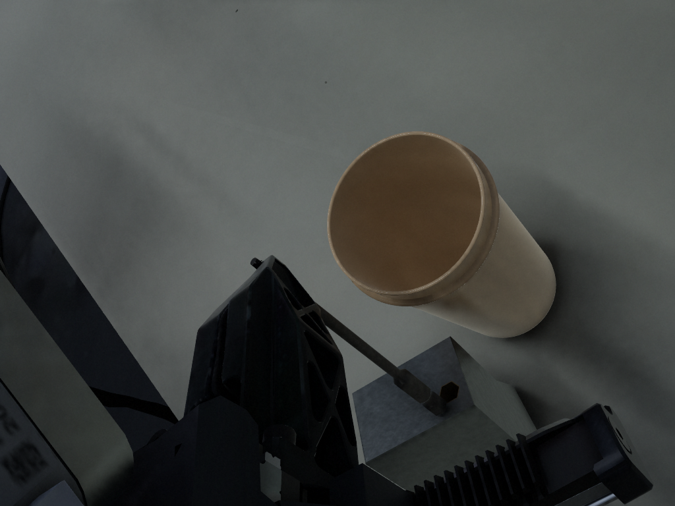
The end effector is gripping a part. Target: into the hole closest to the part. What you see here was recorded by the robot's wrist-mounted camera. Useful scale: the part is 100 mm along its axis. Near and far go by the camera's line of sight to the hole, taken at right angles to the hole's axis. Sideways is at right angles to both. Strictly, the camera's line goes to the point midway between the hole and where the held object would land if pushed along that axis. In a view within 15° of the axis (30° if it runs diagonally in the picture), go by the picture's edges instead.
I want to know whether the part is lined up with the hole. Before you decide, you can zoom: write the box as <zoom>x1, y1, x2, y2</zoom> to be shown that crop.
<zoom>390, 360, 500, 470</zoom>
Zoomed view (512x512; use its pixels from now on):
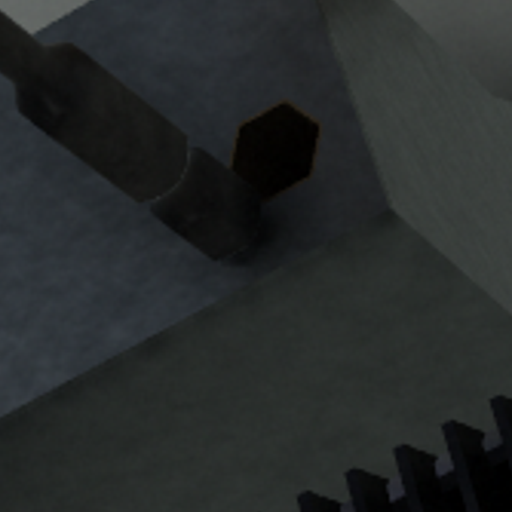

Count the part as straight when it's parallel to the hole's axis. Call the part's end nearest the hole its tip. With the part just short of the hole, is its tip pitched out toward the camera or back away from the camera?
Back away from the camera

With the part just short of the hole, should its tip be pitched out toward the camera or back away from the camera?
Out toward the camera

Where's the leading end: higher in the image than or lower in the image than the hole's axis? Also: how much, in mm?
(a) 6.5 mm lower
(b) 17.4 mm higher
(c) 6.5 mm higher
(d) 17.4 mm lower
a

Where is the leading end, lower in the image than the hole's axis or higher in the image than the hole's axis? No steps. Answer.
lower
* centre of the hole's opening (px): (274, 149)
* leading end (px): (229, 222)
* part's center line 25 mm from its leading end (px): (56, 86)
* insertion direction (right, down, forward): [0.60, 0.55, 0.58]
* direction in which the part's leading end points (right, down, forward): [0.59, 0.53, 0.60]
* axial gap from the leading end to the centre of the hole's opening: 0.9 mm
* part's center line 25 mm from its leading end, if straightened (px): (53, 77)
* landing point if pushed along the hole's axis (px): (235, 227)
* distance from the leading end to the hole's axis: 6.7 mm
